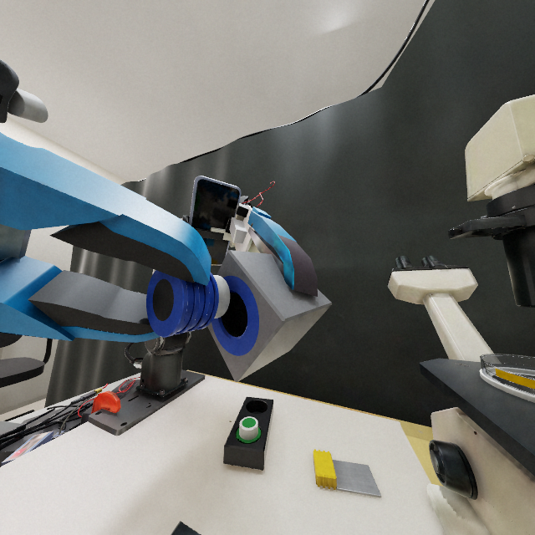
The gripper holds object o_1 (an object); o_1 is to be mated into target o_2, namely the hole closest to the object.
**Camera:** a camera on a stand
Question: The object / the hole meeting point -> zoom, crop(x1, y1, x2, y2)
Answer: crop(140, 190, 310, 360)
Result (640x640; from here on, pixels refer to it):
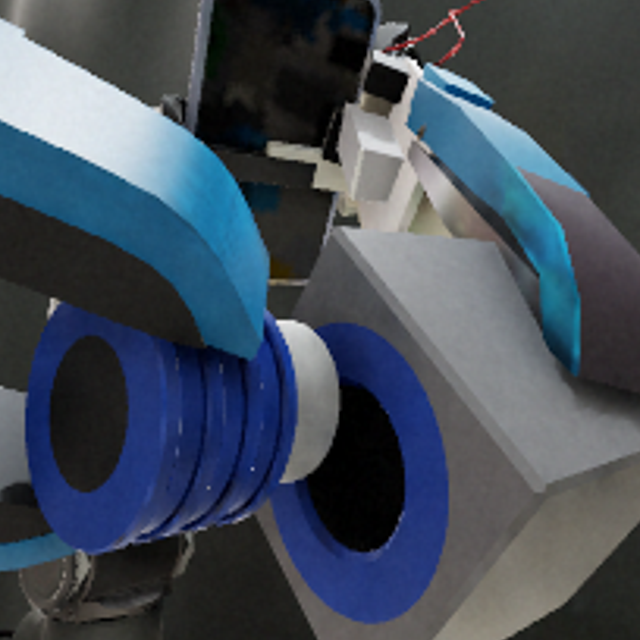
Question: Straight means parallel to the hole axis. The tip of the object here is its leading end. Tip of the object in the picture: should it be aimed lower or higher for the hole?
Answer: higher
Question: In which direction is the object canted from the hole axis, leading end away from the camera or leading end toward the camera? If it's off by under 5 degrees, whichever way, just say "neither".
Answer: away
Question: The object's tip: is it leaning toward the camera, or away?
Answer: away
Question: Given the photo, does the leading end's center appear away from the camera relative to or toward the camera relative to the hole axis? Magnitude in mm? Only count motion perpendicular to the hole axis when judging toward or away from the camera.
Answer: away, 7.5 mm
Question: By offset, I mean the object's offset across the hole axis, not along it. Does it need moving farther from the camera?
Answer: No.
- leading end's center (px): (286, 399)
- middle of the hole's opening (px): (343, 468)
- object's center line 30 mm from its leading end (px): (142, 409)
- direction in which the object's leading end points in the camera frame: [0.56, 0.08, 0.83]
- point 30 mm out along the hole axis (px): (195, 503)
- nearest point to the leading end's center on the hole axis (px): (318, 474)
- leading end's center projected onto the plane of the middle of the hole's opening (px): (311, 396)
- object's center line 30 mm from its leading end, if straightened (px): (131, 419)
